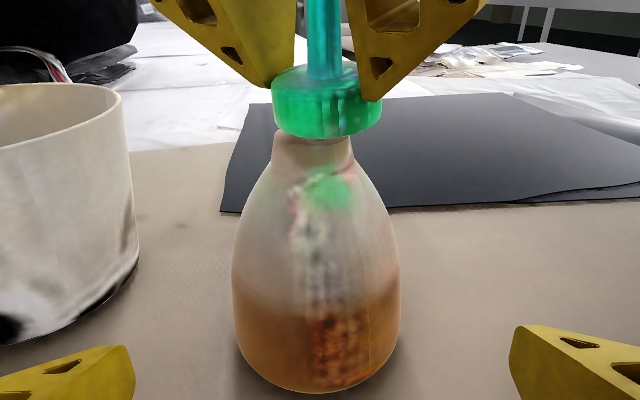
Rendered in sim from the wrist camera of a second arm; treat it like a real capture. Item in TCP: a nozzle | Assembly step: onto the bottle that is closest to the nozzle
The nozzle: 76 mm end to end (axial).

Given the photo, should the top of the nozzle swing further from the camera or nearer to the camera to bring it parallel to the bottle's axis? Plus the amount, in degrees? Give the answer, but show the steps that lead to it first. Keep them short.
Leading end at (327, 116)
20 mm back along its center line: (323, 47)
If it were straight, that would be at (327, 45)
The difference has a component of 1.1 px nearer to the camera
At about 0.52 px/mm, that's 1.1 / 0.52 = 2.1 mm
Its top leans asin(2.1 / 20) = 6° that way, so its leading end points further from the camera
=> further, 6°
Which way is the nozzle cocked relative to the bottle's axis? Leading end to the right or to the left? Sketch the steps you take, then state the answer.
Leading end at (327, 116)
20 mm back along its center line: (323, 47)
If it were straight, that would be at (327, 45)
The difference has a component of 4.9 px to the left
At about 3.66 px/mm, that's 4.9 / 3.66 = 1.3 mm
Its top leans asin(1.3 / 20) = 4° that way, so its leading end points to the right
=> right
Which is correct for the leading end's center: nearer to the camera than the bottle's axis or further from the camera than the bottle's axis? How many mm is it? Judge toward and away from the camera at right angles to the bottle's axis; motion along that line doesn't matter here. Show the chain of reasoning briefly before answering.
Leading end at (327, 116), bottle at (311, 133)
Gap along the axis ≈ 6.9 mm
Pushed straight on, it lands at (327, 138)
Its miss has a component of 5.0 px nearer to the camera
Scale that way ≈ 1.09 px/mm
Offset = 5.0 / 1.09 = 4.6 mm
=> nearer, 4.6 mm
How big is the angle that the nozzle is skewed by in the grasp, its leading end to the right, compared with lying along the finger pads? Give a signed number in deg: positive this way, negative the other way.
0
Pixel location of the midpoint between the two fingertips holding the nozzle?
(324, 89)
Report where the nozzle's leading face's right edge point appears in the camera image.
(381, 112)
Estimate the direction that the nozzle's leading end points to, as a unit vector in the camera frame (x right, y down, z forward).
[0.08, 0.81, 0.58]
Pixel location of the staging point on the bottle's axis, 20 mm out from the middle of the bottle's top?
(310, 68)
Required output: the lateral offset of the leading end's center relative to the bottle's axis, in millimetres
6.8 mm
